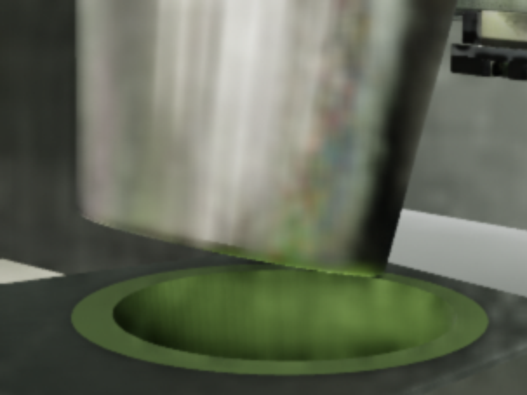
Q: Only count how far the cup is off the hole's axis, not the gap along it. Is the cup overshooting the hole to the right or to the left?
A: left
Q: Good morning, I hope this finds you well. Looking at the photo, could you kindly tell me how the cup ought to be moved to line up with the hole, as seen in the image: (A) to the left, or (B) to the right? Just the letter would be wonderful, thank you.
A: B
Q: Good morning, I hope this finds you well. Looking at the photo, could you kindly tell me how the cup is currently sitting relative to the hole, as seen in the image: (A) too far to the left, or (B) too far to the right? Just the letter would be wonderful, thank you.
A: A
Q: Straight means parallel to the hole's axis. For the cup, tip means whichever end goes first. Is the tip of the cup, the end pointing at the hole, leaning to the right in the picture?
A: No
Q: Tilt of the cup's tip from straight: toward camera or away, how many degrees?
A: Toward, 8°
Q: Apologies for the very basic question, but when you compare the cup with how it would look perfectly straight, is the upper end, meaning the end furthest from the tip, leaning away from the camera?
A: Yes
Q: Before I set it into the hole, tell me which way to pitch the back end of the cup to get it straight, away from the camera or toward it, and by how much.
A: Toward the camera by 8°
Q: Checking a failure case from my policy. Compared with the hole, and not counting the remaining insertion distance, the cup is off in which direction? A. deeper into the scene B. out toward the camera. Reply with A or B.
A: A
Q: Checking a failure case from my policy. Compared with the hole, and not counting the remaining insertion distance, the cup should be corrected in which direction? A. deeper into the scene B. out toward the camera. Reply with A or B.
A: B
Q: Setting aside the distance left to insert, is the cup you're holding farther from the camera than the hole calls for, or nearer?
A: Farther
